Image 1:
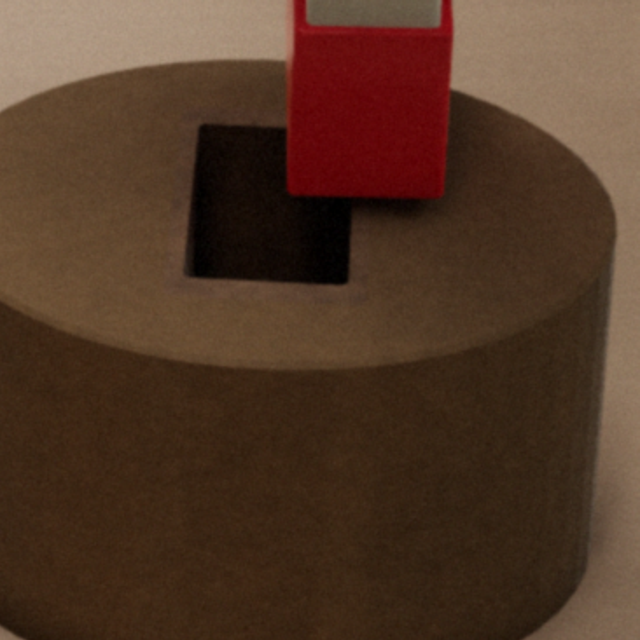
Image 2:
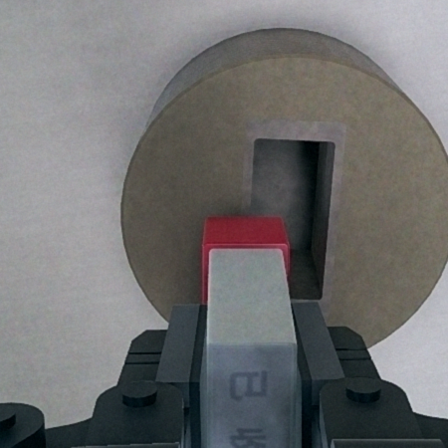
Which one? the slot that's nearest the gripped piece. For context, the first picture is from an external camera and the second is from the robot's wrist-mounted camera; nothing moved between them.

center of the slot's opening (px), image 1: (271, 202)
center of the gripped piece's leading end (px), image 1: (362, 106)
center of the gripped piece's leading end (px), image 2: (243, 297)
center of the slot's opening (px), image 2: (289, 221)
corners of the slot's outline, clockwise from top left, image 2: (254, 138), (335, 141), (321, 300), (245, 297)
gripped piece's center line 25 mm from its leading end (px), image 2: (245, 340)
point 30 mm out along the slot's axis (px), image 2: (298, 279)
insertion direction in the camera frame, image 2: [-0.01, -0.30, 0.96]
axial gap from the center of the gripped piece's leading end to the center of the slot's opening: 4.1 mm
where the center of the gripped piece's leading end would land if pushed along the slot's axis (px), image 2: (243, 289)
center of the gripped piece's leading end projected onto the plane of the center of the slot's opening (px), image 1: (360, 139)
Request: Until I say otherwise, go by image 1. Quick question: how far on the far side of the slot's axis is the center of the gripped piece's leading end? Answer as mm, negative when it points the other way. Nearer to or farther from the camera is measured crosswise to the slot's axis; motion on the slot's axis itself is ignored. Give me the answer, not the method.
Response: 17.3
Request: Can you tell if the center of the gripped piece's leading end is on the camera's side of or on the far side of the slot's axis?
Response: far side
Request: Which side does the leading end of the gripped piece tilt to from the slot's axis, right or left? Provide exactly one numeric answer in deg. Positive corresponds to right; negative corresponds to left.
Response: 0
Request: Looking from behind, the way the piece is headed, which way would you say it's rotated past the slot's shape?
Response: Counterclockwise.
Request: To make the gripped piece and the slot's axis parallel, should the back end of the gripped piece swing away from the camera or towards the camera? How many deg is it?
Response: 7° away
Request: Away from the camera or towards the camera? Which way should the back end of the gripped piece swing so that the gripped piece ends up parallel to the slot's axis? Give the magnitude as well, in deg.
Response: 7° away
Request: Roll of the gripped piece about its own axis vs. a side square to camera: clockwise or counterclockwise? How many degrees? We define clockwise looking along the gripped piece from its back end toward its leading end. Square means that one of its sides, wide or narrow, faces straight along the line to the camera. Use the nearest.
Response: 2° counterclockwise
